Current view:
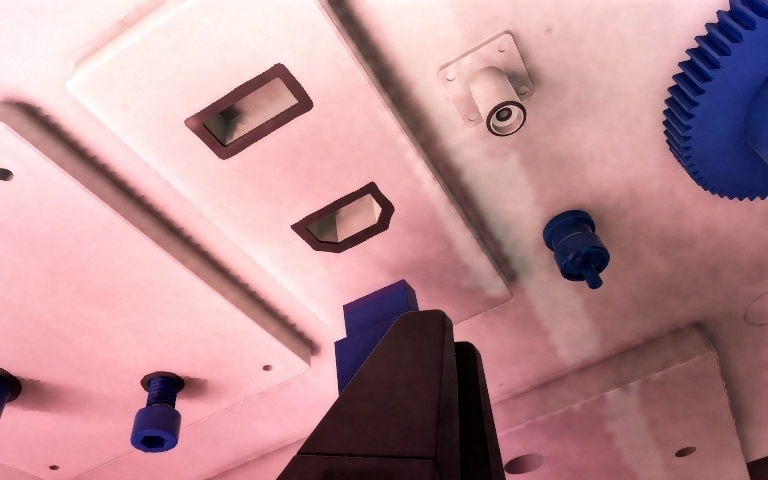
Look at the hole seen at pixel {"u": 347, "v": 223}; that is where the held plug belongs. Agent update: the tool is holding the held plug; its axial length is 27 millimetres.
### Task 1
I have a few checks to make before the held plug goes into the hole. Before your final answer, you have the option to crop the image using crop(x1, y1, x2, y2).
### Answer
crop(260, 160, 470, 370)
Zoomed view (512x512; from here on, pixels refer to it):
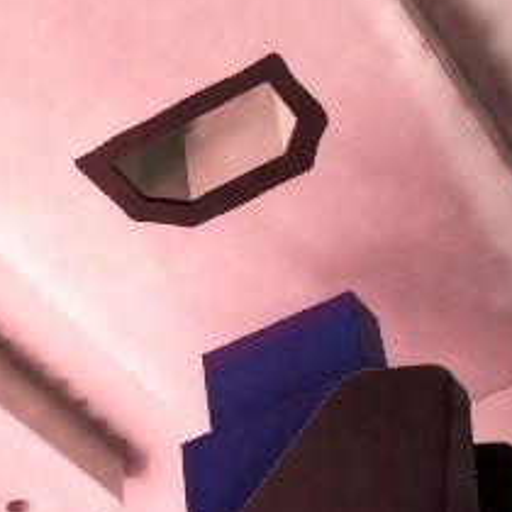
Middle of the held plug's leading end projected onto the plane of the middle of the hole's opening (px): (275, 231)
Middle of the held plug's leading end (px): (294, 341)
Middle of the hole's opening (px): (213, 154)
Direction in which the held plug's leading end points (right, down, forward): [-0.13, -0.75, 0.65]
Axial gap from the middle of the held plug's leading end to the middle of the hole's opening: 16 mm
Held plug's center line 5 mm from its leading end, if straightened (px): (301, 380)
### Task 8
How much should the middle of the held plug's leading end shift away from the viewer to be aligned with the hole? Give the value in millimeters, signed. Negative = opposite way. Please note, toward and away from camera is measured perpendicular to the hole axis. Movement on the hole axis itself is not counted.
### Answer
-12
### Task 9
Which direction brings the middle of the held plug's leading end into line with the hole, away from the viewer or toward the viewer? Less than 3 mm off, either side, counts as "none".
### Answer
Toward
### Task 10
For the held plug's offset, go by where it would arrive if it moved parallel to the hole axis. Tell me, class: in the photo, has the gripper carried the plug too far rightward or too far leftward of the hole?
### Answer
It has carried it too far rightward.
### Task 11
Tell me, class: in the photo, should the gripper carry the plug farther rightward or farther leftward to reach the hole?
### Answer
It should carry it farther leftward.
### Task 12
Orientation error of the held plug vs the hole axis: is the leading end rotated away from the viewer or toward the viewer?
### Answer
Toward
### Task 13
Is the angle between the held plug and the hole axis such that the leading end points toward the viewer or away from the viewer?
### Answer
Toward
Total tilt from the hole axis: 5°
